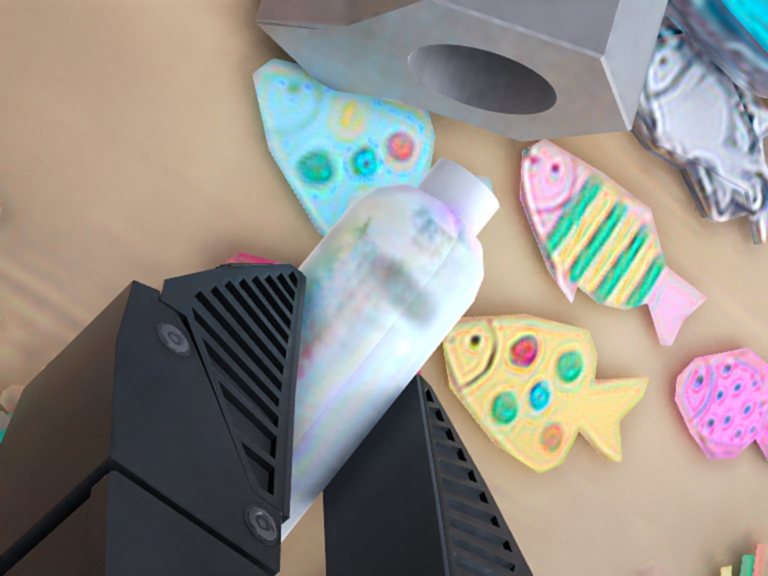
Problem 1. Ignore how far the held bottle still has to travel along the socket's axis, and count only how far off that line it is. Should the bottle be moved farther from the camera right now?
Yes

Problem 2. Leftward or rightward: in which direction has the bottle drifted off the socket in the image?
Rightward

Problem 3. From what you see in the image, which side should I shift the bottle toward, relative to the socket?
The left

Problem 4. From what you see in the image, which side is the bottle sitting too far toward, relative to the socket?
The right

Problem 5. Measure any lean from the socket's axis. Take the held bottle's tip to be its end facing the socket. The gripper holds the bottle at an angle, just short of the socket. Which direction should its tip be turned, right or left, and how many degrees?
Left, 22 degrees

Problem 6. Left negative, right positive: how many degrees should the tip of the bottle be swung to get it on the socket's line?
-22°
